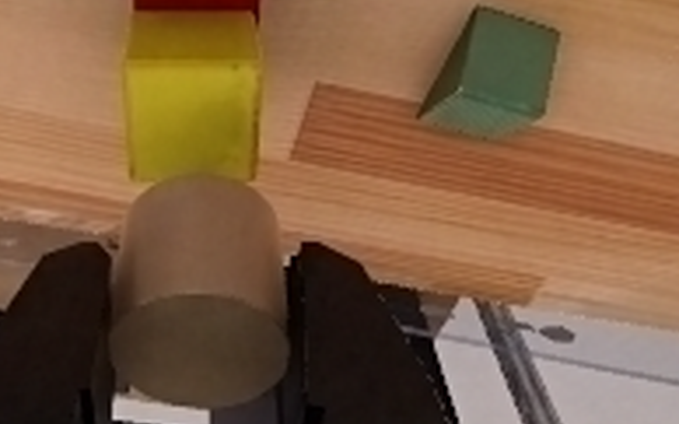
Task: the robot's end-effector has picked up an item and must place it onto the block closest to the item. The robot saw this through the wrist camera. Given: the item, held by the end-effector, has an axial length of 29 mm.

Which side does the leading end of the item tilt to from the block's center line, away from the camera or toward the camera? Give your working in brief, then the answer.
If it were straight, the item would be seen about 37° from end-on
It's seen about 41° from end-on
Its tail end leans 41 - 37 = 4° away from the camera, so its leading end points toward the camera
Answer: Toward
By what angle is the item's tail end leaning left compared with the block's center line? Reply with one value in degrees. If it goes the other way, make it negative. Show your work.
Leading end at (201, 234)
20 mm back along its center line: (199, 314)
If it were straight, that would be at (200, 308)
The difference has a component of 1.0 px left
At about 6.04 px/mm, that's 1.0 / 6.04 = 0.2 mm
Its tail end leans asin(0.2 / 20) = 1° that way, so its leading end points right
Answer: +1
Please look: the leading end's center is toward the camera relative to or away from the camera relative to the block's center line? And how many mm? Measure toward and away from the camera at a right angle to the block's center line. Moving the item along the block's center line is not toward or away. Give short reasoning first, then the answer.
Leading end at (201, 234), block at (191, 128)
Gap along the axis ≈ 32.2 mm
Pushed straight on, it lands at (201, 144)
Its miss has a component of 16.4 px away from the camera
Scale that way ≈ 4.11 px/mm
Offset = 16.4 / 4.11 = 4.0 mm
Answer: Away, 4.0 mm
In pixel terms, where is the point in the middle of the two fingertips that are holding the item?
(200, 281)
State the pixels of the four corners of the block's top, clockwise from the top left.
(119, 64), (261, 63), (255, 185), (129, 185)
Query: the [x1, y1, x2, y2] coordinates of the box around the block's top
[119, 63, 261, 185]
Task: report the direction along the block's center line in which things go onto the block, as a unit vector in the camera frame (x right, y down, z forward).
[0.02, -0.65, 0.76]
